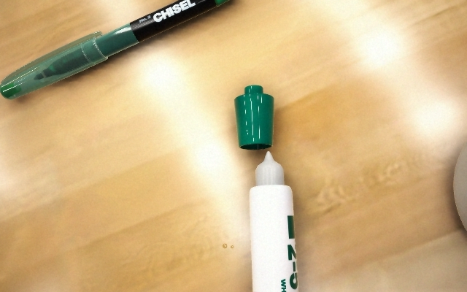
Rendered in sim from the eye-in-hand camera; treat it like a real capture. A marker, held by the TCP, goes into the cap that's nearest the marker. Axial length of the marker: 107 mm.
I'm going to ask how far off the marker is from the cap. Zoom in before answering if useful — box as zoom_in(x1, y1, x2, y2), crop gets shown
zoom_in(180, 100, 360, 280)
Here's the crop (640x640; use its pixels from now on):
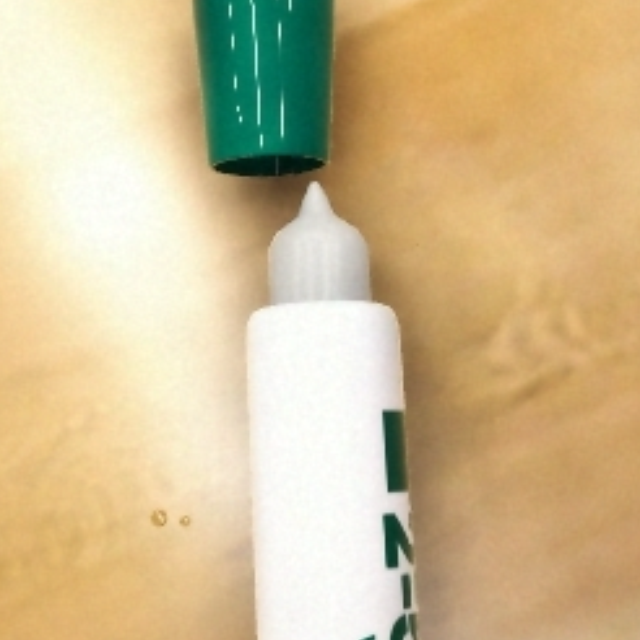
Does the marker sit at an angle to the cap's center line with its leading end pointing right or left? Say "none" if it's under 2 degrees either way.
none
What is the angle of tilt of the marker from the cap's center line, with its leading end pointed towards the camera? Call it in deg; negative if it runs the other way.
-3
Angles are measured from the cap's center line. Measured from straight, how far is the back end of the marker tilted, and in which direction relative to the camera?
3°, toward the camera
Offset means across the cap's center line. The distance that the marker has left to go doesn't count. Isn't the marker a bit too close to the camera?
Yes
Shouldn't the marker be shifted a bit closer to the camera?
No
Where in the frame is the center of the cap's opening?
x=269, y=166
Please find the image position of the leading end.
x=314, y=183
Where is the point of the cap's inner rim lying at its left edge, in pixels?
x=213, y=168
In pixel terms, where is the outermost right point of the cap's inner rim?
x=324, y=164
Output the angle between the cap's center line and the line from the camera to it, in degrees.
79
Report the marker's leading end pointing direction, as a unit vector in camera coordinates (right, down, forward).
[-0.03, -0.97, 0.23]
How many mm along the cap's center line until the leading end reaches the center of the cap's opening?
3.4 mm
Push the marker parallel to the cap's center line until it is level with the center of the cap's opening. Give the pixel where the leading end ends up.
x=313, y=155
